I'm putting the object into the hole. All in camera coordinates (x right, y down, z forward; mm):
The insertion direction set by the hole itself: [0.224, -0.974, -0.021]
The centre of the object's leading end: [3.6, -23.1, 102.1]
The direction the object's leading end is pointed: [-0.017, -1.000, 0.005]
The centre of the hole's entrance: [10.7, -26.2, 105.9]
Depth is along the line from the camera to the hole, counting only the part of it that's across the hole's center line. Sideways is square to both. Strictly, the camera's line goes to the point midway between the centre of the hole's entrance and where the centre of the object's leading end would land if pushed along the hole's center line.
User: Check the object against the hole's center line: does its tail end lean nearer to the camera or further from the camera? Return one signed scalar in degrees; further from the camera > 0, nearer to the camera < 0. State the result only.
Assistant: -1
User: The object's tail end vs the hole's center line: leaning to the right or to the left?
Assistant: Right
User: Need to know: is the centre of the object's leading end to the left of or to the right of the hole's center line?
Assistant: Left
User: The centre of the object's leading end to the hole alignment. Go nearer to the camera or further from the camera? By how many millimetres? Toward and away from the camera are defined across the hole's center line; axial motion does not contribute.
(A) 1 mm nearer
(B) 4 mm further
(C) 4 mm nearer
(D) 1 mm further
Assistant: B
